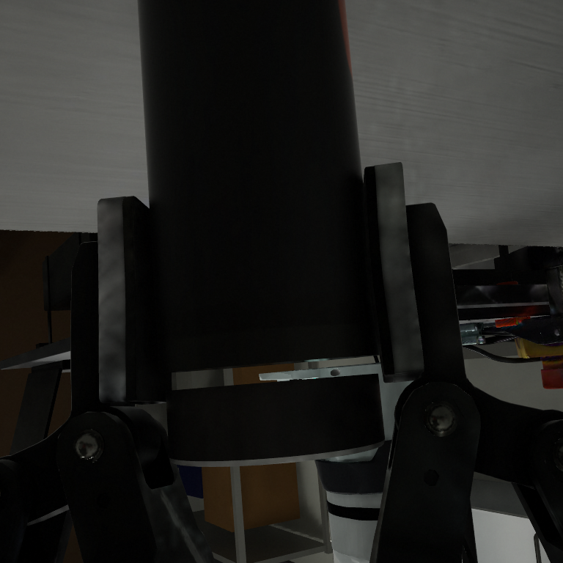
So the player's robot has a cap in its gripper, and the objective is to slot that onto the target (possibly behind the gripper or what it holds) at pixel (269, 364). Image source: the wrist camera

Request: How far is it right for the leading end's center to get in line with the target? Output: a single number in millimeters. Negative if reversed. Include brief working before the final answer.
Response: Leading end at (272, 382), target at (269, 364)
Gap along the axis ≈ 3.3 mm
Pushed straight on, it lands at (271, 364)
Its miss has a component of 1.0 px right
Scale that way ≈ 5.31 px/mm
Offset = 1.0 / 5.31 = 0.2 mm
So: -0.2
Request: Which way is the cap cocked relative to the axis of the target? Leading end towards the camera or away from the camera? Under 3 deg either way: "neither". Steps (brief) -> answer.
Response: Leading end at (272, 382)
10 mm back along its center line: (276, 435)
If it were straight, that would be at (276, 435)
The difference has a component of 0.1 px towards the camera
At about 0.5 px/mm, that's 0.1 / 0.5 = 0.2 mm
Its rear end leans asin(0.2 / 10) = 1° that way, so its leading end points away from the camera
So: neither
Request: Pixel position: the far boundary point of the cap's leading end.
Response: (272, 382)
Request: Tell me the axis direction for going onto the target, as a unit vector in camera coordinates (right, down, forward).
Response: [-0.08, -0.99, 0.13]
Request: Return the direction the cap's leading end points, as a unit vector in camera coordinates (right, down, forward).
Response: [-0.08, -0.99, 0.15]
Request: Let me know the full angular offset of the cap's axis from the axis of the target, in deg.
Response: 1 deg
